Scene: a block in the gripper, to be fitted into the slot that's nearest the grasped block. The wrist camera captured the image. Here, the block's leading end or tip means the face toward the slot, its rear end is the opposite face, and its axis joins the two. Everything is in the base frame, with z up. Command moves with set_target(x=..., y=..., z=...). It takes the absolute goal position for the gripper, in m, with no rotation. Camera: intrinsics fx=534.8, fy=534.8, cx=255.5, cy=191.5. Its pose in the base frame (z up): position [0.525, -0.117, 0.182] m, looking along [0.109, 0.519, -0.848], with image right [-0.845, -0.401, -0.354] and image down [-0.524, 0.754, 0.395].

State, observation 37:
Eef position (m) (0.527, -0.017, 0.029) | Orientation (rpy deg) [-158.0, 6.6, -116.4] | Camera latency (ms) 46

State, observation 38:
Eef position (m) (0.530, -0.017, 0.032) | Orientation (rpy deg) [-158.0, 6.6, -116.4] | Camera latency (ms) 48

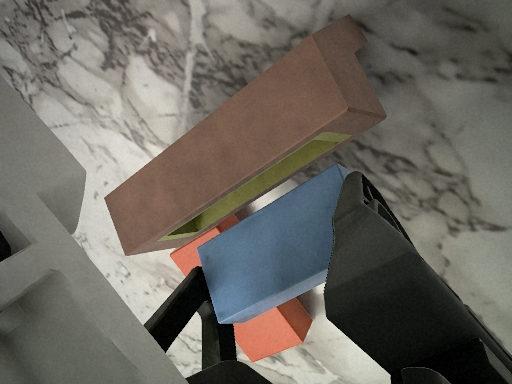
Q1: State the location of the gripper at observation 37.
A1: (0.527, -0.017, 0.029)
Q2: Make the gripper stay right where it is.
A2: set_target(x=0.530, y=-0.017, z=0.032)
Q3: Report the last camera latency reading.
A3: 48 ms
